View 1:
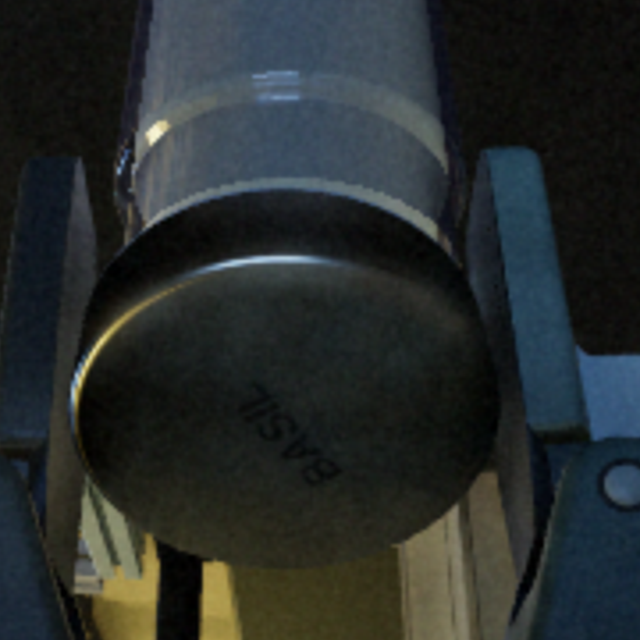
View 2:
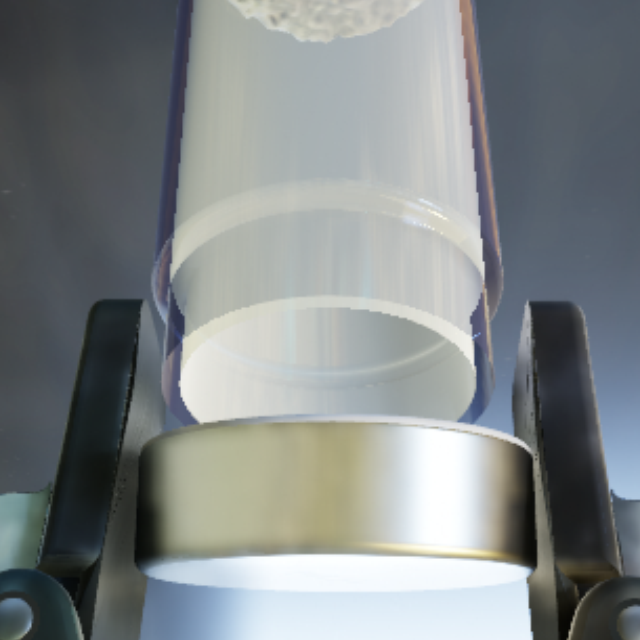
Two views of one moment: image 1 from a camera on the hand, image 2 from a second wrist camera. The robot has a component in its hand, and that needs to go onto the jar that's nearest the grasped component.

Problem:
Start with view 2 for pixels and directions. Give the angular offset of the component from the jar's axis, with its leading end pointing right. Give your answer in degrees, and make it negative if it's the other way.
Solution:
1
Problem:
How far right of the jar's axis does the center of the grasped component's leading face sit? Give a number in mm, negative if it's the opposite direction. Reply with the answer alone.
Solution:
0.9
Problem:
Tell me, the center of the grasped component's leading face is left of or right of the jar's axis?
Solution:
right
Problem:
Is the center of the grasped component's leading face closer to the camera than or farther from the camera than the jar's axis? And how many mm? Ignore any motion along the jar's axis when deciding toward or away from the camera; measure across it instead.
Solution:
closer, 0.3 mm
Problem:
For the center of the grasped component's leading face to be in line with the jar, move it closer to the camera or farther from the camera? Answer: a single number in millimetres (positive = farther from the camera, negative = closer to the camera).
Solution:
0.3
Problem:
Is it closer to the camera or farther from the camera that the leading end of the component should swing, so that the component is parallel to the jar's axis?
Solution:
farther
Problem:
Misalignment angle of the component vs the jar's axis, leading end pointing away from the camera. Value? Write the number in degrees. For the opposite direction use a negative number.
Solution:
-17
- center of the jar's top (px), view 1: (290, 211)
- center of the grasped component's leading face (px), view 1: (282, 353)
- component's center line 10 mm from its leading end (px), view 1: (284, 411)
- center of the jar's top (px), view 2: (327, 308)
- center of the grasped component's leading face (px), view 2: (335, 454)
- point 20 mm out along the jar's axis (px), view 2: (328, 450)
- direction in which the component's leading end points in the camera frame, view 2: [0.01, -0.95, 0.30]
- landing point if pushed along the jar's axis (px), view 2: (334, 306)
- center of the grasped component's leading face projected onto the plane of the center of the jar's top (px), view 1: (283, 213)
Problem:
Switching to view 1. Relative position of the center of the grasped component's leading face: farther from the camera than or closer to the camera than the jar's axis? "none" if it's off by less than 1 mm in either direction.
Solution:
none
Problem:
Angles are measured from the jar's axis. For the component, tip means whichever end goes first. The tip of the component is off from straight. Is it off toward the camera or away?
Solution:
away
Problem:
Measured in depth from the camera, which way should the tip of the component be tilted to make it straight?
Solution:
Toward the camera
